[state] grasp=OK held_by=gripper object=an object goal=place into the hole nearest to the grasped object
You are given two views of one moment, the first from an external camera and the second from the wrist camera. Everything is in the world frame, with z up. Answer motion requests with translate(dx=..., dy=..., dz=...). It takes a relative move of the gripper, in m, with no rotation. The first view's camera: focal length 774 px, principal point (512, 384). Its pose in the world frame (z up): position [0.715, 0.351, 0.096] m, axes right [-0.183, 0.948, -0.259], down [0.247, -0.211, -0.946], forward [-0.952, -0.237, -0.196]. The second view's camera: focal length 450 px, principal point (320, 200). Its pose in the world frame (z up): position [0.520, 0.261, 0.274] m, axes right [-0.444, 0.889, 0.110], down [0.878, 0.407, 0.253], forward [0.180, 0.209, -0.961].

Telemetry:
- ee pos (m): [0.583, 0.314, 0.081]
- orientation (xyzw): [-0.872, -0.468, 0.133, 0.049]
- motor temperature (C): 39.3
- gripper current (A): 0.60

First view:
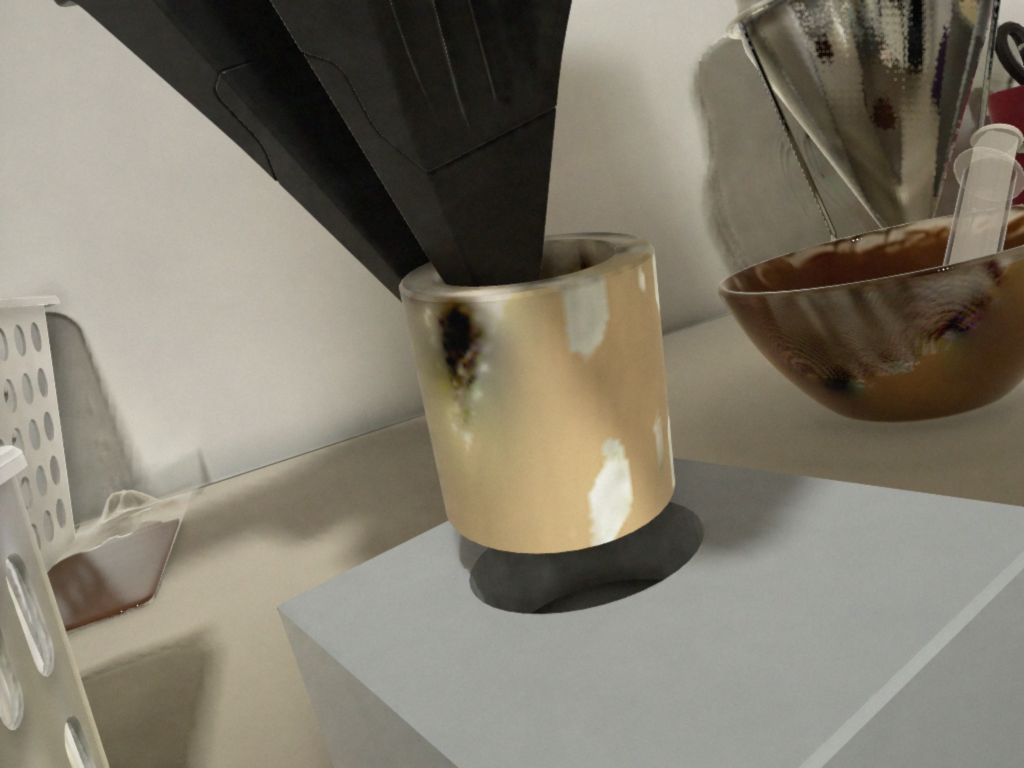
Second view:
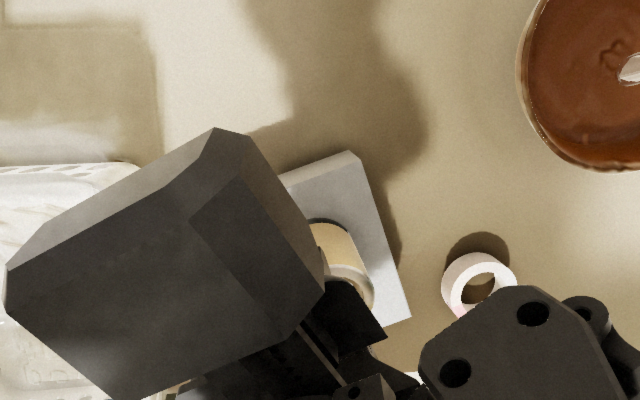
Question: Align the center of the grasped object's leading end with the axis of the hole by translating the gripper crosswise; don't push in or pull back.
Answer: translate(dx=0.002, dy=0.002, dz=0.000)
